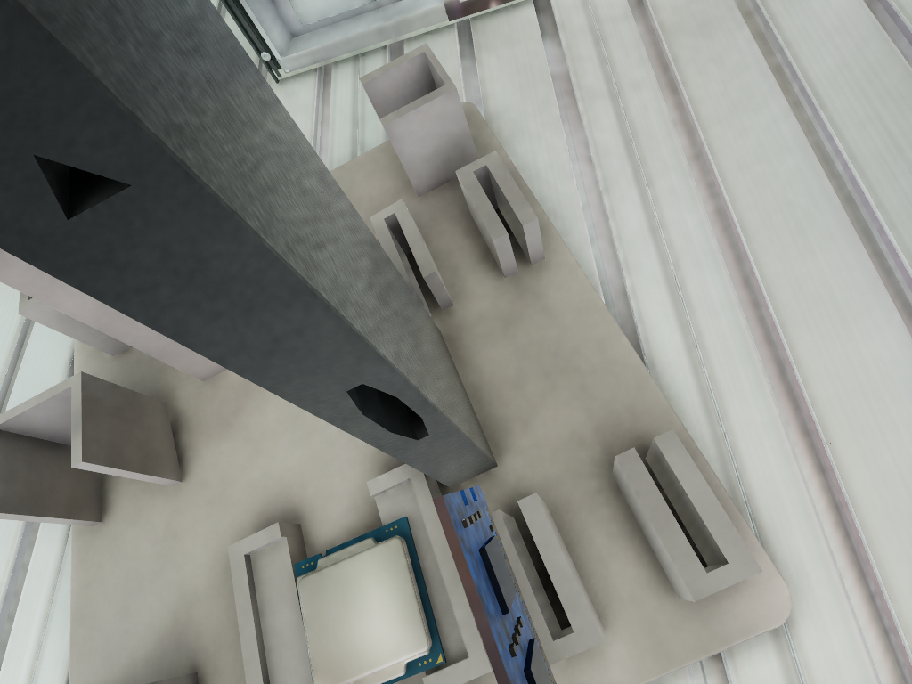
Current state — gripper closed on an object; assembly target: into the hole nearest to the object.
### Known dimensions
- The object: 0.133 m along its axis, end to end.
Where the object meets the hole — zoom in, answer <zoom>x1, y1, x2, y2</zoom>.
<zoom>230, 144, 770, 684</zoom>
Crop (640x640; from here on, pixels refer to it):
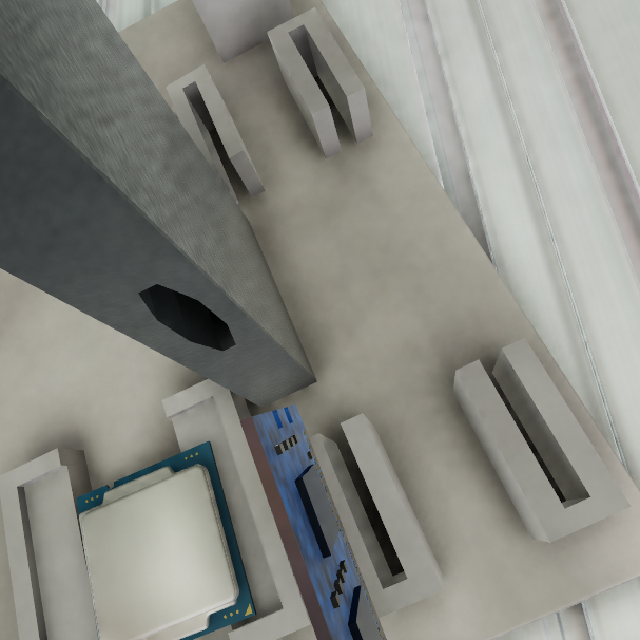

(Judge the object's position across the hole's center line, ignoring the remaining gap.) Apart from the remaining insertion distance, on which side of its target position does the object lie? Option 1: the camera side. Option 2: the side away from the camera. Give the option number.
1

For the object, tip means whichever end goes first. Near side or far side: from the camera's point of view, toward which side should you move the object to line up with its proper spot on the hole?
Far side

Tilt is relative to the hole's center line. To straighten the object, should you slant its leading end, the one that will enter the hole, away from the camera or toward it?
away

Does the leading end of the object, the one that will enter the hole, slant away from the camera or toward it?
toward
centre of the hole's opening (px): (195, 322)
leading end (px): (273, 411)
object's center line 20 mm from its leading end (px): (335, 578)
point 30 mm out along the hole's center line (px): (261, 519)
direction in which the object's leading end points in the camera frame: [-0.36, -0.89, 0.29]
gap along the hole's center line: 19.9 mm
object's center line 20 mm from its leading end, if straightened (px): (338, 583)
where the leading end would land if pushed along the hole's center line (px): (223, 278)
